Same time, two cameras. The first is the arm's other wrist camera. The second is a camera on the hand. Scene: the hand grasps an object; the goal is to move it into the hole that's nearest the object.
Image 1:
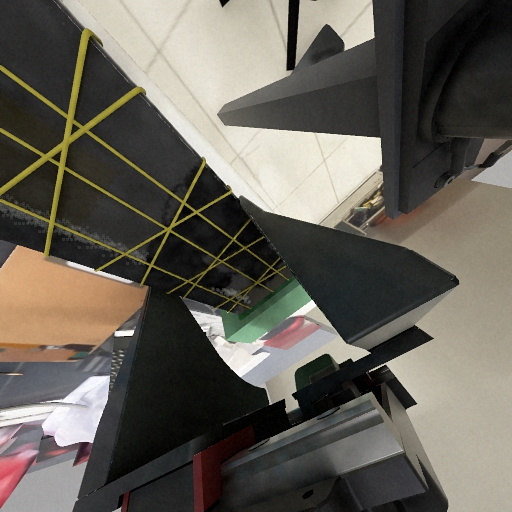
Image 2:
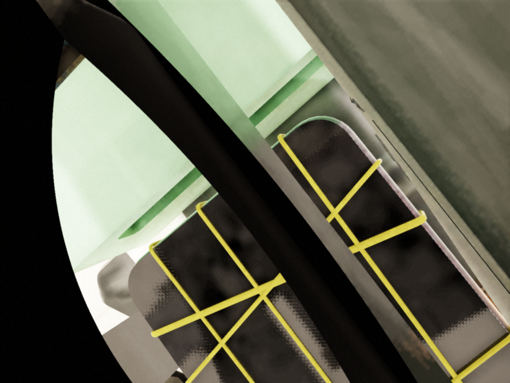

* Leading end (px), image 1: (268, 290)
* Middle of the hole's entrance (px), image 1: (265, 295)
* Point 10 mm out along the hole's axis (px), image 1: (260, 292)
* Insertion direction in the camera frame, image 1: [0.58, 0.46, 0.68]
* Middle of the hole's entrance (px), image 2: (219, 152)
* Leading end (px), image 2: (212, 193)
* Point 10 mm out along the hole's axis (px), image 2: (242, 181)
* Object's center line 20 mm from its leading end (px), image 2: (258, 254)
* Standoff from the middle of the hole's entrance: 7.6 mm
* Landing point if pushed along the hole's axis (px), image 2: (195, 170)
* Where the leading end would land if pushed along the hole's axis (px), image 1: (272, 293)
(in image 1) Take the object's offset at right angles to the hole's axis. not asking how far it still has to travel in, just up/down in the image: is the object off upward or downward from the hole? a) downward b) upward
b
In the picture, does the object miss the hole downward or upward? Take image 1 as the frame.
It misses upward in the picture.
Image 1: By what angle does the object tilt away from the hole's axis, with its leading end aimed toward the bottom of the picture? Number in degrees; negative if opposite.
0
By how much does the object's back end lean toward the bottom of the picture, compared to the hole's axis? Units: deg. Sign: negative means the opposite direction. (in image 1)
0
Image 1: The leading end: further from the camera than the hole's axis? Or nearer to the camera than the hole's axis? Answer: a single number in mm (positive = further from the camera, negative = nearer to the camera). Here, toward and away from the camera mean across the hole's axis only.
-6.1
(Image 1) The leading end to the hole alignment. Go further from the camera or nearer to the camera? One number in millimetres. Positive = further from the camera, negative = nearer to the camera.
6.1
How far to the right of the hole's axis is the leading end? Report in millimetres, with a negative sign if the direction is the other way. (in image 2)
-8.0
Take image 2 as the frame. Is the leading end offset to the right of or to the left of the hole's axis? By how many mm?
Left, 8.0 mm
